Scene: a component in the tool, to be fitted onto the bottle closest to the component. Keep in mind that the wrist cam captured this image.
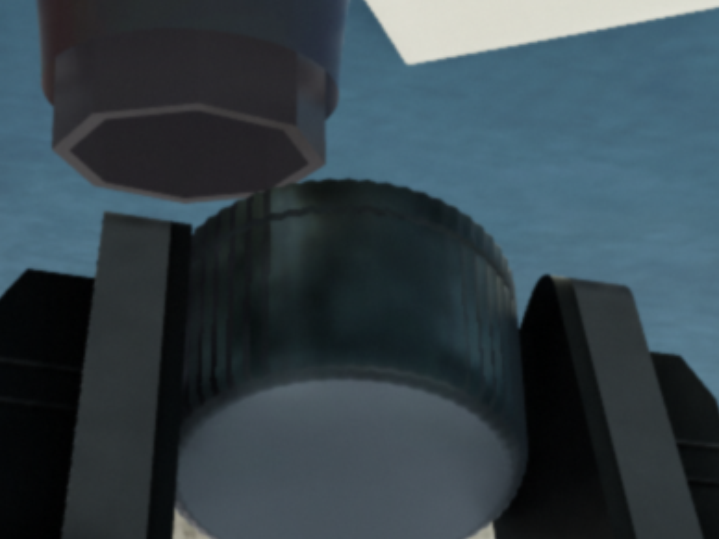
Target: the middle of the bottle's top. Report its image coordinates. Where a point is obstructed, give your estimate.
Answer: (189, 158)
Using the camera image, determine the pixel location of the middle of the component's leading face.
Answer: (341, 299)
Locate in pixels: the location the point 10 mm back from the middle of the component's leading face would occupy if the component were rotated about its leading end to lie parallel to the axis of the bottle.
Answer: (340, 413)
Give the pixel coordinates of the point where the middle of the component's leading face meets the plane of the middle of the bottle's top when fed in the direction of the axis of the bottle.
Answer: (341, 130)
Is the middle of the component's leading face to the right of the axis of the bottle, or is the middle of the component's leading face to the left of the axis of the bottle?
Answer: right
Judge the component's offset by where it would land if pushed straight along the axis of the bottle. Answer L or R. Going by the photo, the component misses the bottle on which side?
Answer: R
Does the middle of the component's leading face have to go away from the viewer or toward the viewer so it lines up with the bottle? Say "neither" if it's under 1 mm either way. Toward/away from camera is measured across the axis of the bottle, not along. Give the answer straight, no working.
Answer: away
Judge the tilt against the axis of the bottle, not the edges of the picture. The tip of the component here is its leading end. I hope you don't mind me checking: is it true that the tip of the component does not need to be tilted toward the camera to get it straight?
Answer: No
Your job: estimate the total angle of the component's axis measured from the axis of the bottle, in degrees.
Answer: 24
